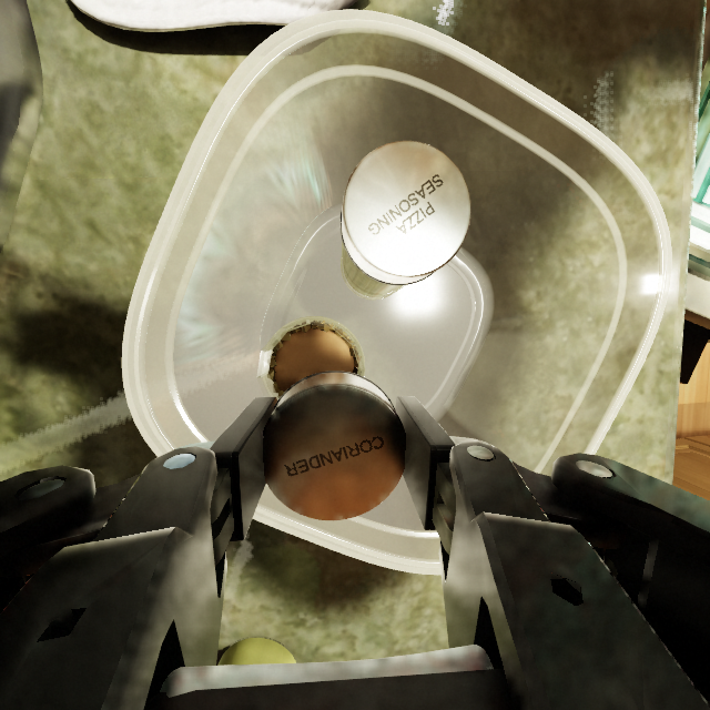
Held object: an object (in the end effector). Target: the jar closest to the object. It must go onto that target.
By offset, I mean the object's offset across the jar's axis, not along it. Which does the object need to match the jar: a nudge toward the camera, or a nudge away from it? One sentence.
It needs a nudge toward the camera.
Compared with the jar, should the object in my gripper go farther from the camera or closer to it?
It should go closer to the camera.
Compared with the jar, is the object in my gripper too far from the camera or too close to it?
It's too far from the camera.
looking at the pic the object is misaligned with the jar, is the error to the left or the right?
to the right
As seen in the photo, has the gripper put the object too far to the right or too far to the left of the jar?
It has put it too far to the right.
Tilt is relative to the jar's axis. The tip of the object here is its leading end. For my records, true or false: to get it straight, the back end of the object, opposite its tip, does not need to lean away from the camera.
True
